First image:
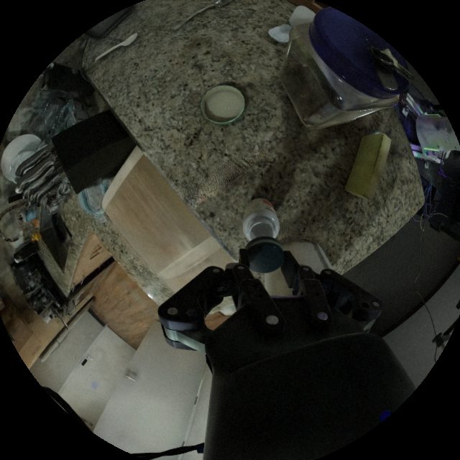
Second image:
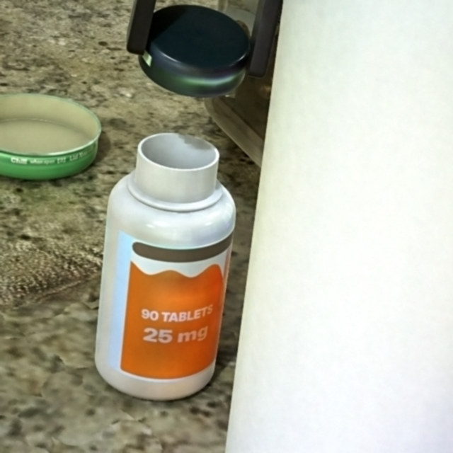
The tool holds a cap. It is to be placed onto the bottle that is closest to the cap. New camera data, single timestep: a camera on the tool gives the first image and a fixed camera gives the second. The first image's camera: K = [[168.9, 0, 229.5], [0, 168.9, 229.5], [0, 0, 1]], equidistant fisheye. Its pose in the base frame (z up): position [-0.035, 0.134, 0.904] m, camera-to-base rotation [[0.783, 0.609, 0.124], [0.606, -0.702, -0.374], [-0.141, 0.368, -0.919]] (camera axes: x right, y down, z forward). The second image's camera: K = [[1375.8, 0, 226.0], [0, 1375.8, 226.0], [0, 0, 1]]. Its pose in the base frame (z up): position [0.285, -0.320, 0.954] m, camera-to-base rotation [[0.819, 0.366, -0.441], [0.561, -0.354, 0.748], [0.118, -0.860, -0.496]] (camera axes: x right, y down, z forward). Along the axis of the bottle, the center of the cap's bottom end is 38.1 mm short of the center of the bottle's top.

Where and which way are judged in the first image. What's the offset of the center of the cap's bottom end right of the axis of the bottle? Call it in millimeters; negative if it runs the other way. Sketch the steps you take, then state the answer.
Leading end at (263, 251), bottle at (261, 234)
Gap along the axis ≈ 38.1 mm
Pushed straight on, it lands at (262, 236)
Its miss has a component of 0.3 px right
Scale that way ≈ 0.81 px/mm
Offset = 0.3 / 0.81 = 0.4 mm
So: 0.4

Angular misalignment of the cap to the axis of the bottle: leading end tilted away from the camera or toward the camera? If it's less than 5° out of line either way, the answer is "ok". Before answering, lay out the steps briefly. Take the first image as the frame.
Leading end at (263, 251)
10 mm back along its center line: (264, 258)
If it were straight, that would be at (263, 256)
The difference has a component of 2.1 px away from the camera
At about 0.87 px/mm, that's 2.1 / 0.87 = 2.4 mm
Its rear end leans asin(2.4 / 10) = 14° that way, so its leading end points toward the camera
So: Toward

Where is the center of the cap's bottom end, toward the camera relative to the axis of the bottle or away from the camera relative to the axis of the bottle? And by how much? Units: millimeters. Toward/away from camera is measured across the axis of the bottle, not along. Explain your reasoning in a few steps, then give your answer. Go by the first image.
The first image: leading end at (263, 251), bottle at (261, 234)
The second image: leading end at (191, 64), bottle at (178, 151)
Let g be the gap along the axis, d the offset away from the first image's camera, and s the offset to the right in the first image
s ≈ 0.4 mm
In the first image it looks 17.9 mm out along the axis: 0.39 g + 0.92 d = 17.9
In the second image it looks 32.6 mm out along the axis: 0.89 g - 0.44 d + 0.1 s = 32.6
Solving: g = 38.2 mm, d = 3.3 mm
So: Away, 3.3 mm

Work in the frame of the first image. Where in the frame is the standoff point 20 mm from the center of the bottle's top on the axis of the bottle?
(262, 241)

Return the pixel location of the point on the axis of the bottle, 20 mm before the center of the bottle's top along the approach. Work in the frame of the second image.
(183, 104)

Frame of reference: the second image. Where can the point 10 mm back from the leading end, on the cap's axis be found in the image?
(196, 42)

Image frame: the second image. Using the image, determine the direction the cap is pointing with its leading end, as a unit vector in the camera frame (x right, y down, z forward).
[-0.19, 0.72, 0.67]

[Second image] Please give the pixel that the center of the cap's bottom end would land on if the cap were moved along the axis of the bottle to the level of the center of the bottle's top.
(181, 155)
